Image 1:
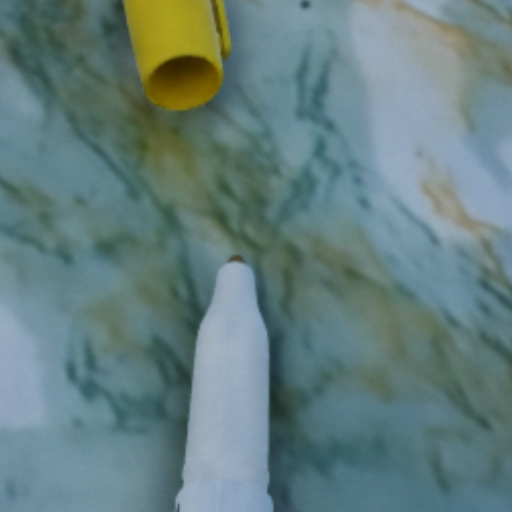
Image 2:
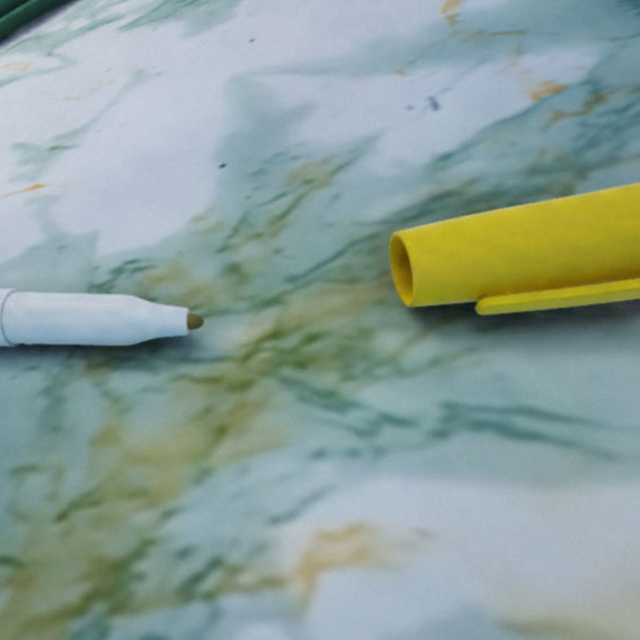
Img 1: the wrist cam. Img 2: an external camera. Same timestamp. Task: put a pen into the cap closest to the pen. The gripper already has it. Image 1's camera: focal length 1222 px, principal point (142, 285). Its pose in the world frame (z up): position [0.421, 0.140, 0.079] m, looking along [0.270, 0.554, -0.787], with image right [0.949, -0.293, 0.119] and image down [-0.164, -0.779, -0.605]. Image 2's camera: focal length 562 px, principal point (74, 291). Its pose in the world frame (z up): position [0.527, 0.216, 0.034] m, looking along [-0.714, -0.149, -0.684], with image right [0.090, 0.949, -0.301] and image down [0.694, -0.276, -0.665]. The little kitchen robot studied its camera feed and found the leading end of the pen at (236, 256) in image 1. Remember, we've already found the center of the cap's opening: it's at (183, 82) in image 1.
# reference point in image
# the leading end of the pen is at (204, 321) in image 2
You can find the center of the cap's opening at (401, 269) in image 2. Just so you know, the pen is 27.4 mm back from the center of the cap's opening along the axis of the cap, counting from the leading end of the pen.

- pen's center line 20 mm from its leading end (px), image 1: (229, 397)
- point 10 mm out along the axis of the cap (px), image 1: (195, 138)
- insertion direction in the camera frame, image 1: [-0.13, -0.80, 0.58]
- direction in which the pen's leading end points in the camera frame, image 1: [0.09, -0.79, 0.61]
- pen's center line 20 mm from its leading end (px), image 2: (82, 319)
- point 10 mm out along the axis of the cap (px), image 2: (323, 281)
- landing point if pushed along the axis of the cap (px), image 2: (405, 292)
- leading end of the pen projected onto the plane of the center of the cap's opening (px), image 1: (200, 93)
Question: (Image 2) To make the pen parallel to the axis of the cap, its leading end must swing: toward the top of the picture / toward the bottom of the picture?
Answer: up
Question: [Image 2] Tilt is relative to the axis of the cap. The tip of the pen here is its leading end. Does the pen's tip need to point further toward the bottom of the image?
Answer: No
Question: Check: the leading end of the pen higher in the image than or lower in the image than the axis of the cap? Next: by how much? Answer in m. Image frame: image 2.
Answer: 0.0032 m lower
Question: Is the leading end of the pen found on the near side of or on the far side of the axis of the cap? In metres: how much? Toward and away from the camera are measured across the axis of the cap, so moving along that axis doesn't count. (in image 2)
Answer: 0.0002 m to the near side
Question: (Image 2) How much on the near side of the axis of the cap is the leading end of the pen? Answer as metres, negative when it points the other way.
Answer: 0.0002
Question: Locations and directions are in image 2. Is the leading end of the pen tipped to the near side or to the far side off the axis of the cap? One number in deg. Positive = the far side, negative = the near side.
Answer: -8
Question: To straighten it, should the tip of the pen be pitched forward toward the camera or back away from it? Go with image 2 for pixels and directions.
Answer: The tip should be pitched back away from the camera.
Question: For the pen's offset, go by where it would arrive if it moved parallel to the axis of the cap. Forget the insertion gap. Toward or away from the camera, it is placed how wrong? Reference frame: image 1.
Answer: Too far away from the camera
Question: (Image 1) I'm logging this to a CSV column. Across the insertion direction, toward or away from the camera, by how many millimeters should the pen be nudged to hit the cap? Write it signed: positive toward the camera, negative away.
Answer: 2.6
